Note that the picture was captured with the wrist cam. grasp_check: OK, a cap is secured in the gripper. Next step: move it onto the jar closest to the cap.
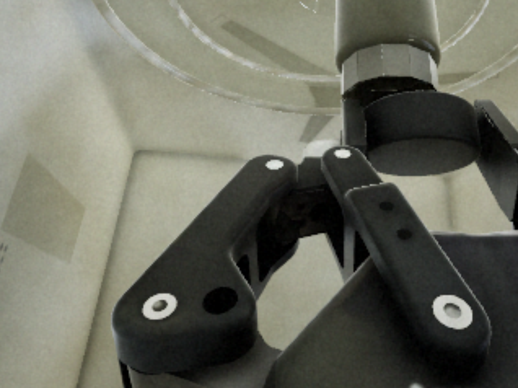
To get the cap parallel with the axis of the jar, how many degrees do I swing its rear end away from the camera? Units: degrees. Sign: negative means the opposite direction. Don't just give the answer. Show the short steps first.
If it were straight, the cap would be seen about 65° from end-on
It's seen about 65° from end-on
Its rear end leans 65 - 65 = 0°
So: 0
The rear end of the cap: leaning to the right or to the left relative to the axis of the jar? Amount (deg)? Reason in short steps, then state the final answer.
Leading end at (415, 115)
10 mm back along its center line: (417, 140)
If it were straight, that would be at (417, 140)
The difference has a component of 0.1 px to the right
At about 2.8 px/mm, that's 0.1 / 2.8 = 0.0 mm
Its rear end leans asin(0.0 / 10) = 0° that way
So: 0°
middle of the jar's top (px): (389, 100)
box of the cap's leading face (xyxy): [358, 88, 475, 137]
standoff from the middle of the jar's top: 6.3 mm
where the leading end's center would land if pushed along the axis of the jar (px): (414, 100)
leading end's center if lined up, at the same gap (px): (390, 115)
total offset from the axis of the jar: 9.3 mm
